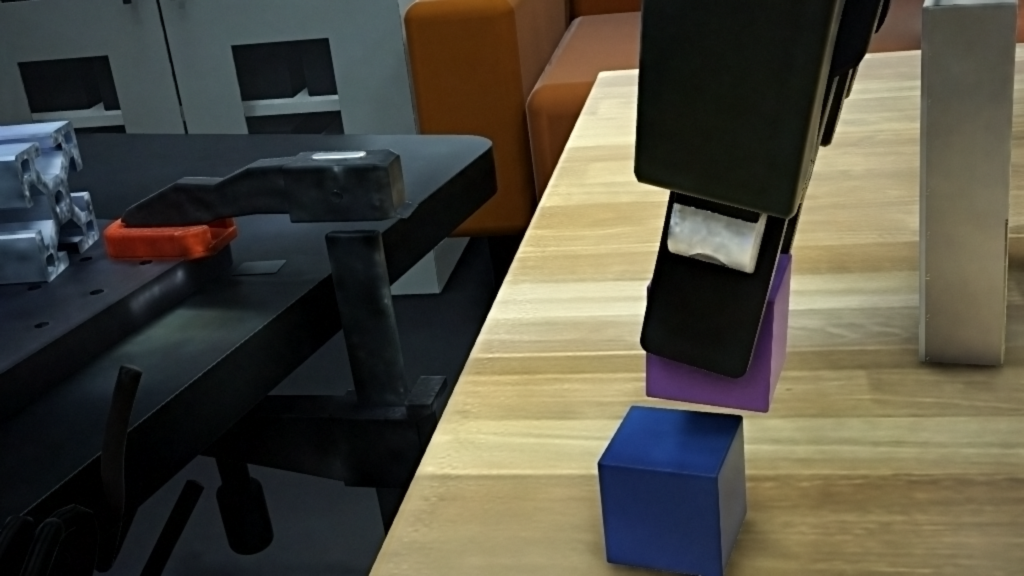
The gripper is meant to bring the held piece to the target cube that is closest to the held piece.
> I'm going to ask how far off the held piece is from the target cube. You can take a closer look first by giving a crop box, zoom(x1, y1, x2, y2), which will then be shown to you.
zoom(460, 126, 910, 576)
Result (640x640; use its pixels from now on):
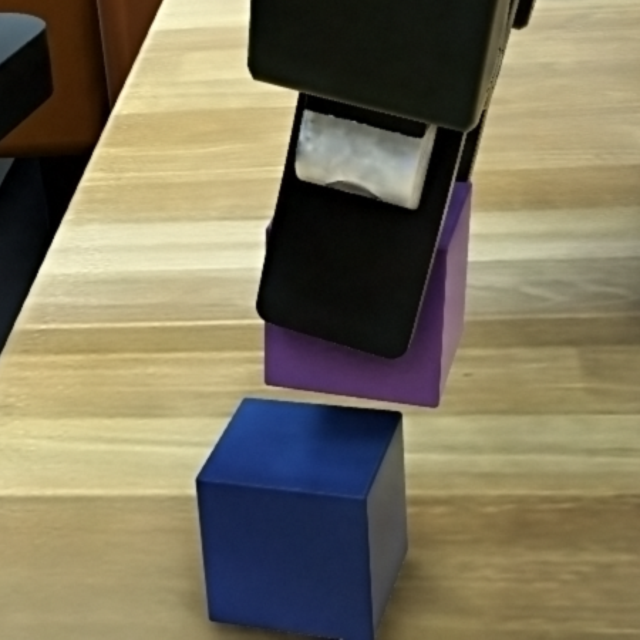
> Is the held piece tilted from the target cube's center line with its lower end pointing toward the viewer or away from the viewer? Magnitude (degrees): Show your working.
If it were straight, the held piece would be seen about 63° from end-on
It's seen about 62° from end-on
Its tail end leans 63 - 62 = 1° toward the viewer, so its lower end points away from the viewer
Final answer: away, 1°
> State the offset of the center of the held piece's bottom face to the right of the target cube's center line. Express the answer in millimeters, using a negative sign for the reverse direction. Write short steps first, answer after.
Lower end at x=366, y=358, target cube at x=300, y=443
Gap along the axis ≈ 9.9 mm
Pushed straight on, it lands at x=368, y=415
Its miss has a component of 69.6 px to the right
Scale that way ≈ 6.66 px/mm
Offset = 69.6 / 6.66 = 10.5 mm
Final answer: +10.5
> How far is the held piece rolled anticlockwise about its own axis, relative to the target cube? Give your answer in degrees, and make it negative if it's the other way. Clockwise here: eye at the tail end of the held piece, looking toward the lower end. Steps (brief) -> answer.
Across its lower end, its midline runs from x=283, y=347 to x=451, y=369
Matched to the target cube, that would run from x=283, y=346 to x=450, y=370
So it's rolled about 2° anticlockwise
Final answer: +2
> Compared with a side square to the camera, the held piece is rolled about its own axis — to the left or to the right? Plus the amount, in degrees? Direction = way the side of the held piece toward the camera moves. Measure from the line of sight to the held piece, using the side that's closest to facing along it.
left, 10°
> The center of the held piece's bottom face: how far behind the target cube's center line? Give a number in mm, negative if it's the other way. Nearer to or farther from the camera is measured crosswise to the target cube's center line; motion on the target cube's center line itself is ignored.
+7.5
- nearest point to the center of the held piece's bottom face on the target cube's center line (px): x=296, y=384
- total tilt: 4°
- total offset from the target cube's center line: 12.8 mm
